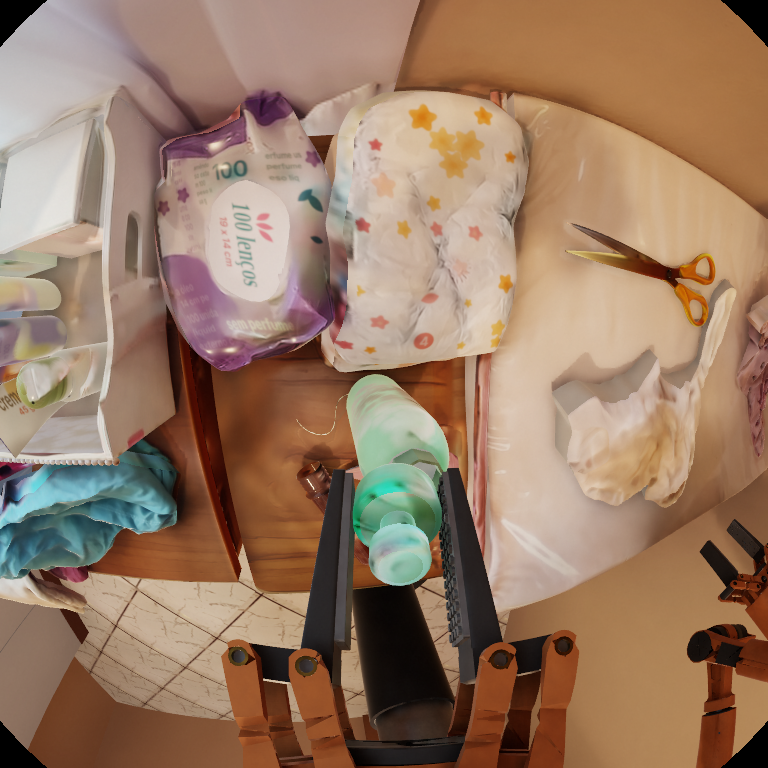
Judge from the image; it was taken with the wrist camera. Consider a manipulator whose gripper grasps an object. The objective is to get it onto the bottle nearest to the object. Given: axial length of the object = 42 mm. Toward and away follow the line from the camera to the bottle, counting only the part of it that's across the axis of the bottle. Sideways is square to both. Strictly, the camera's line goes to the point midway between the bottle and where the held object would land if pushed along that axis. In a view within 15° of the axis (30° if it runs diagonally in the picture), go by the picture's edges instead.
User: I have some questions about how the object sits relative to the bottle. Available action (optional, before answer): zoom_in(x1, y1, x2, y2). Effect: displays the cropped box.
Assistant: zoom_in(260, 350, 490, 580)
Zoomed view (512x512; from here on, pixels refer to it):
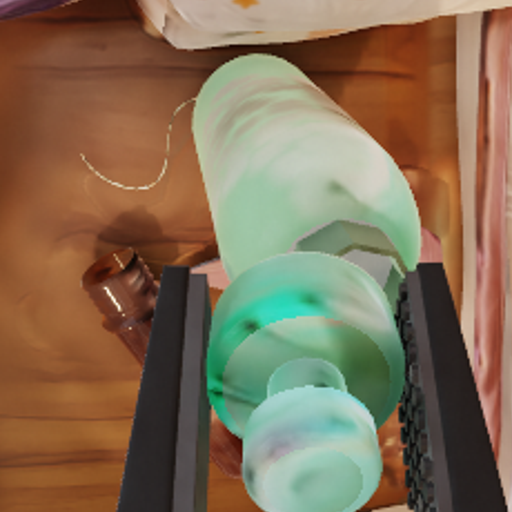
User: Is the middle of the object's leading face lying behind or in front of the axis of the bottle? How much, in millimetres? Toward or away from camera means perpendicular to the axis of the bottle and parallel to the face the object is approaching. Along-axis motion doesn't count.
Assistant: in front, 14.7 mm
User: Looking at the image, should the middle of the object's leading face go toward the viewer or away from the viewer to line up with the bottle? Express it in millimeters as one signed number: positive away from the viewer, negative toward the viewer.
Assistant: 14.7
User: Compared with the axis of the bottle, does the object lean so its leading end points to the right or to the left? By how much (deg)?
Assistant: right, 9°
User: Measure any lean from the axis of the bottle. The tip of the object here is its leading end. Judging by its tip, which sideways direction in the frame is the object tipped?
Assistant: Right
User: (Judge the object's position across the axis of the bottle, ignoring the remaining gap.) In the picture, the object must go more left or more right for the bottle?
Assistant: More right
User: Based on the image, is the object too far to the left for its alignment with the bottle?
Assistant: Yes
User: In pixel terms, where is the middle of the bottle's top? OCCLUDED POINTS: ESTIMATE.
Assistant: [356, 299]
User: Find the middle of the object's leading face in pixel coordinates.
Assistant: [302, 332]
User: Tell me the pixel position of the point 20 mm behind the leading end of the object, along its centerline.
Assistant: [306, 394]
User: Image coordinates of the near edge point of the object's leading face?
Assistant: [265, 257]
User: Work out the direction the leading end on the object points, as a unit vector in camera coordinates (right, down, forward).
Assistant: [-0.01, -0.21, 0.98]
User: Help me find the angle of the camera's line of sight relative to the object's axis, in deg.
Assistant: 31°
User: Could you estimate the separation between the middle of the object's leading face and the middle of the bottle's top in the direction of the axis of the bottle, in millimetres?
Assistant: 26.3 mm
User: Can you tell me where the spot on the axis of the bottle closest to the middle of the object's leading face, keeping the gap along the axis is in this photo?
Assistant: [391, 360]
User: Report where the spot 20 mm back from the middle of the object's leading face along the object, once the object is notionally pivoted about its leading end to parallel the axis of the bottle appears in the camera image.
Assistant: [326, 391]
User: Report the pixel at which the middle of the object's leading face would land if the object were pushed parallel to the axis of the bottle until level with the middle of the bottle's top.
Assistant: [278, 272]
